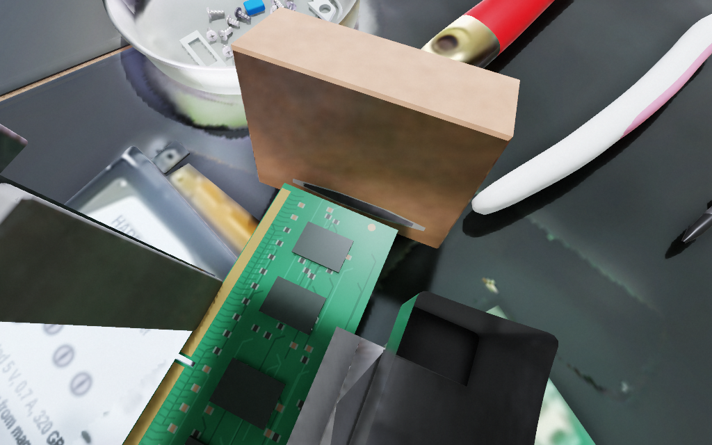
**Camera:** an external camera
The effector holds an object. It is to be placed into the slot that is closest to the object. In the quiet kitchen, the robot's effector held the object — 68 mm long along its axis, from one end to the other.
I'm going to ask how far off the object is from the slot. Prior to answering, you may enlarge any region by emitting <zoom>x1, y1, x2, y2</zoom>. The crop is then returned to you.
<zoom>120, 15, 550, 445</zoom>
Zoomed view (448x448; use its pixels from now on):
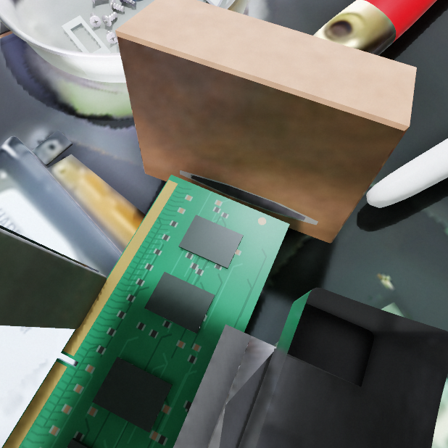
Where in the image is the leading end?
(228, 199)
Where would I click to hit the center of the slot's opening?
(246, 197)
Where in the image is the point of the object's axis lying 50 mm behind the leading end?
(107, 433)
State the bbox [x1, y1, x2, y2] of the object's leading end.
[171, 174, 289, 225]
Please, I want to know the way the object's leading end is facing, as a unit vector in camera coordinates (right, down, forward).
[0.41, -0.84, 0.37]
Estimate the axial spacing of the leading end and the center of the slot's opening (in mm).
6.1 mm
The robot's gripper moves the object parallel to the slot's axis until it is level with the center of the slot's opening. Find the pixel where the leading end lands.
(238, 181)
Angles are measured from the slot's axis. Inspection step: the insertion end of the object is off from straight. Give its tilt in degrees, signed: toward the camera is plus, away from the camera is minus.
12.4°
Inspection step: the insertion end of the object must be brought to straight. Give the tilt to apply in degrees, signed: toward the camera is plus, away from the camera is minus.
-12.4°
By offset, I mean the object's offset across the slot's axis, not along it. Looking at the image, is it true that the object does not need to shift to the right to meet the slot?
No
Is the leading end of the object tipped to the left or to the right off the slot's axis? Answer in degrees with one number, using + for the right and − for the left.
0.1
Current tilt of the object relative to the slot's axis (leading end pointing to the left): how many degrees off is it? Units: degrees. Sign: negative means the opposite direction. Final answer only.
-0.1
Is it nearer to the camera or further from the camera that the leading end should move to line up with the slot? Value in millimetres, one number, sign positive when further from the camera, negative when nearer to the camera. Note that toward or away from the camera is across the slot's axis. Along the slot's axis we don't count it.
4.2
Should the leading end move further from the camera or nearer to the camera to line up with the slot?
further
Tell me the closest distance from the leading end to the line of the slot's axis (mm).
5.5 mm
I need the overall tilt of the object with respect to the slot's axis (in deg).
12.4°
